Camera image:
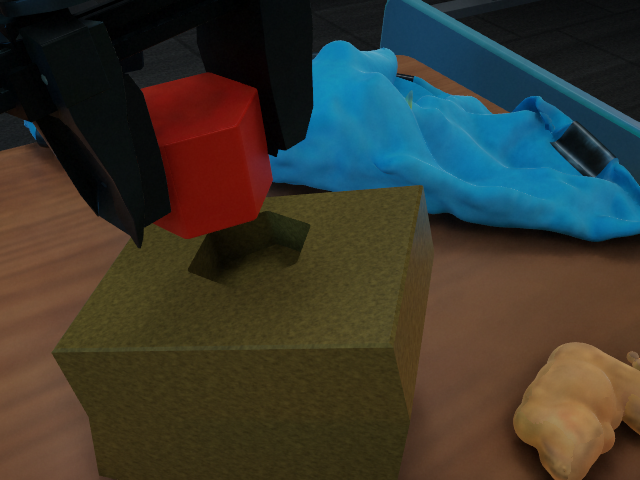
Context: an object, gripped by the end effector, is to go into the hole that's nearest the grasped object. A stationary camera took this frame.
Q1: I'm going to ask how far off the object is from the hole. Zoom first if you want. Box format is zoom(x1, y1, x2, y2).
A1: zoom(50, 80, 380, 410)
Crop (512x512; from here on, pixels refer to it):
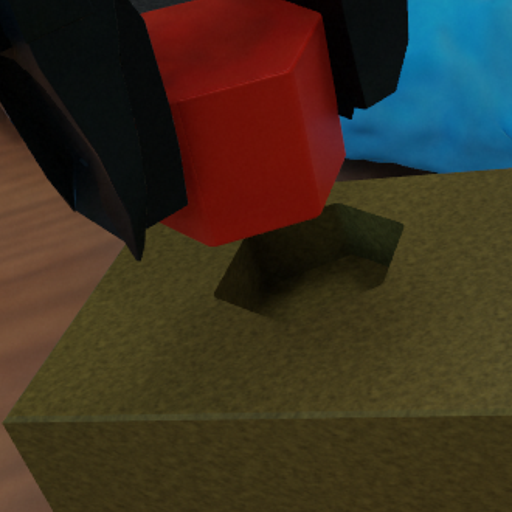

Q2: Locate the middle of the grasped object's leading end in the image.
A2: [244, 183]

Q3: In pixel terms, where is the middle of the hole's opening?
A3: [309, 259]

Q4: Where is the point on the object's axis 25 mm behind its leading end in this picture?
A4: [211, 48]

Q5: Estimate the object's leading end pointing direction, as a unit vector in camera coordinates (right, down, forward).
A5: [0.10, 0.78, 0.62]

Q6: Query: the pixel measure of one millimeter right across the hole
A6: 5.7

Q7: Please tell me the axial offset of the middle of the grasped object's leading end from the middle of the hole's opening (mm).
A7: 21 mm

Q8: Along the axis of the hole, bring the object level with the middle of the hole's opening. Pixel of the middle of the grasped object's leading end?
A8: [280, 282]

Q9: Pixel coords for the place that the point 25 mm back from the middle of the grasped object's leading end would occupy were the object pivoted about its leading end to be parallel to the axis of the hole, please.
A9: [194, 46]

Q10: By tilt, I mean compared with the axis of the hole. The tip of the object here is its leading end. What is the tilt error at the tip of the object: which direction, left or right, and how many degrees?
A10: Left, 5°

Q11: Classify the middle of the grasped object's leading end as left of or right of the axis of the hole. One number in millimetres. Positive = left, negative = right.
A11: 6

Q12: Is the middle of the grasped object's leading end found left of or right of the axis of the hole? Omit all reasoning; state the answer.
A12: Left

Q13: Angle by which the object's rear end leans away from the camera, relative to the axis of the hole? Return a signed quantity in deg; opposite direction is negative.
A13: -6

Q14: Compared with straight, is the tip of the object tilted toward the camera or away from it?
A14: The tip is tilted 6° away from the camera.

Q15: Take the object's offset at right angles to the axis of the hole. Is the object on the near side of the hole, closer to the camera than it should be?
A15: Yes

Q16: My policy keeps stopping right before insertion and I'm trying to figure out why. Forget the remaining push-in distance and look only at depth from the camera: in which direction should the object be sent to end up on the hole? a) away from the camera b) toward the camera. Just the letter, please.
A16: a
